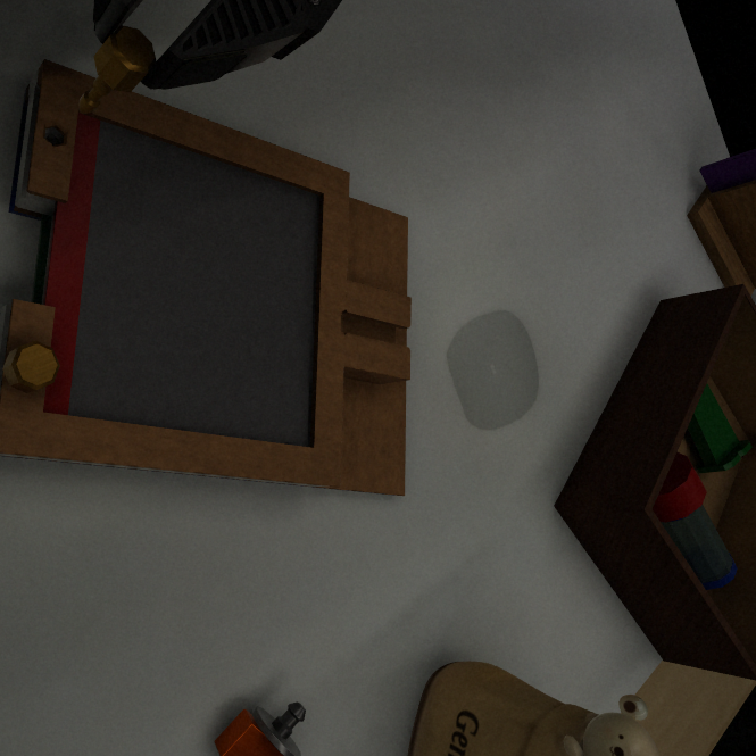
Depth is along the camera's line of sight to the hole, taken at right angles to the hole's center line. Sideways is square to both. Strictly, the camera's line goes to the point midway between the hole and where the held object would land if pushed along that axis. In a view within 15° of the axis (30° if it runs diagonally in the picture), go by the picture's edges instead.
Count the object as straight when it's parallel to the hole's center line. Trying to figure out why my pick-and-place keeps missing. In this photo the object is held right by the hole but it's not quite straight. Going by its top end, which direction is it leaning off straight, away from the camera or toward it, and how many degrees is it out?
Away from the camera, 8°
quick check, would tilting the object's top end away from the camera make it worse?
yes
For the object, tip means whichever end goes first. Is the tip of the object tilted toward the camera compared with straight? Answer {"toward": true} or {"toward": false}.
{"toward": true}
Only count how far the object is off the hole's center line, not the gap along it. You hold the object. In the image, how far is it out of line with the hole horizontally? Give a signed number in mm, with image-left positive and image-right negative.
-2.0 mm
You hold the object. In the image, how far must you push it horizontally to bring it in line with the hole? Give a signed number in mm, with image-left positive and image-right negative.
+2.0 mm
